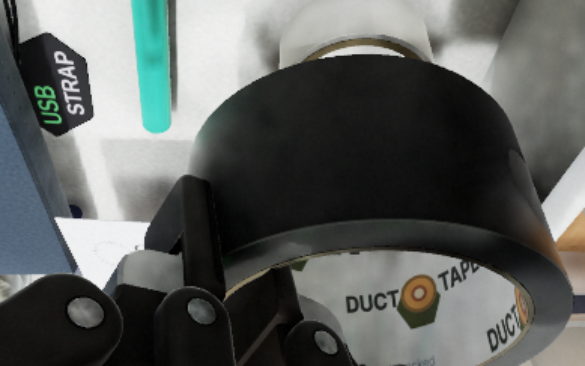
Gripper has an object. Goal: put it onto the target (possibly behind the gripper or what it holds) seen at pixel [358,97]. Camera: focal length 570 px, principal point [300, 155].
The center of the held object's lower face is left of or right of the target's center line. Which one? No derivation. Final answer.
left

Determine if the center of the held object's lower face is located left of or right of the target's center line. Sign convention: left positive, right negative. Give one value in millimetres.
4.8

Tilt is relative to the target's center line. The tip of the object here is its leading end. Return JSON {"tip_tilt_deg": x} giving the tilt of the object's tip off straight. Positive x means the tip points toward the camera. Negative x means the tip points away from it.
{"tip_tilt_deg": -2}

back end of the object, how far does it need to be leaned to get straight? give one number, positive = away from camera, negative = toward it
+2°

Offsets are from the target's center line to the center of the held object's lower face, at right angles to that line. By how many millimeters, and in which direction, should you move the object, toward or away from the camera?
14.2 mm toward the camera

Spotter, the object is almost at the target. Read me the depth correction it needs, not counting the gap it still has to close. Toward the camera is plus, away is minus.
+14.2 mm
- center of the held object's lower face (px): [350, 179]
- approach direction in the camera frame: [-0.02, -0.77, 0.63]
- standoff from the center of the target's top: 20.1 mm
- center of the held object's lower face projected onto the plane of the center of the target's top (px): [346, 129]
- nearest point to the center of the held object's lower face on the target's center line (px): [363, 148]
